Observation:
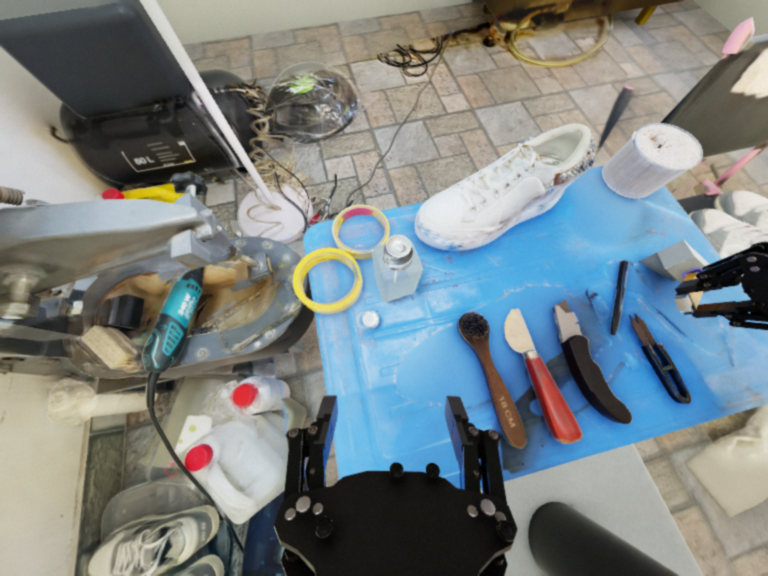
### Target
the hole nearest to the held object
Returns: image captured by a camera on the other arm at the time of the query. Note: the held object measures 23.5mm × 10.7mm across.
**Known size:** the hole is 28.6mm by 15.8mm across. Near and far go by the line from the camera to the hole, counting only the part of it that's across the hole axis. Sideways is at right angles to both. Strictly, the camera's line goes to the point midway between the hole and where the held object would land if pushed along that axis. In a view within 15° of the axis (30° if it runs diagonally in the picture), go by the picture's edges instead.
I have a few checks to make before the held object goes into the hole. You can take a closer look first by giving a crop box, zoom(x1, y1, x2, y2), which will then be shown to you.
zoom(648, 250, 768, 370)
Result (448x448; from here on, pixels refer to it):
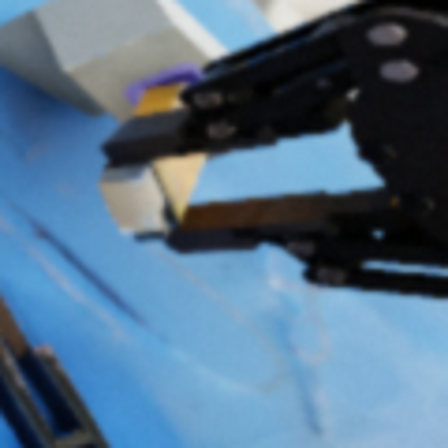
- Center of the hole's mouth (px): (189, 108)
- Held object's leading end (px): (178, 113)
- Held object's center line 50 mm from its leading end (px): (152, 172)
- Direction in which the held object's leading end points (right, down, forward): [0.77, -0.40, 0.50]
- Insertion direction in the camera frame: [0.47, -0.57, 0.67]
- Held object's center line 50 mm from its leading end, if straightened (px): (230, 200)
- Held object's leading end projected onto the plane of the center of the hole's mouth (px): (172, 102)
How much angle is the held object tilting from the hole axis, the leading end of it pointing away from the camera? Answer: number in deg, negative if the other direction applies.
17
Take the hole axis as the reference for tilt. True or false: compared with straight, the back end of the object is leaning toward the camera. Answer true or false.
true
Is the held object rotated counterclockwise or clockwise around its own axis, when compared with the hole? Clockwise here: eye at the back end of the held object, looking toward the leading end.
Clockwise
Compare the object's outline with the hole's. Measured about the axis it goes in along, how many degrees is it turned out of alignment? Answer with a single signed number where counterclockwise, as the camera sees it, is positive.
-13 degrees
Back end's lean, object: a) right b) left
b
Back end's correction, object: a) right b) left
a
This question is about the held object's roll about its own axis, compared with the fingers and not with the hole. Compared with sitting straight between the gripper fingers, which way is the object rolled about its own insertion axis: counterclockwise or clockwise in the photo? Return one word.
clockwise
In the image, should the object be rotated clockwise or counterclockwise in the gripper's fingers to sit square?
counterclockwise
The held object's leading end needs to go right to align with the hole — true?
Yes
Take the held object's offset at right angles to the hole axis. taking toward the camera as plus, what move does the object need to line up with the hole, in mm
-4.1 mm
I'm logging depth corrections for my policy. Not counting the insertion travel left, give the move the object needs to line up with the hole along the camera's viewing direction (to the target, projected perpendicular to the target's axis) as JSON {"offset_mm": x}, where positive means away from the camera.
{"offset_mm": 4.1}
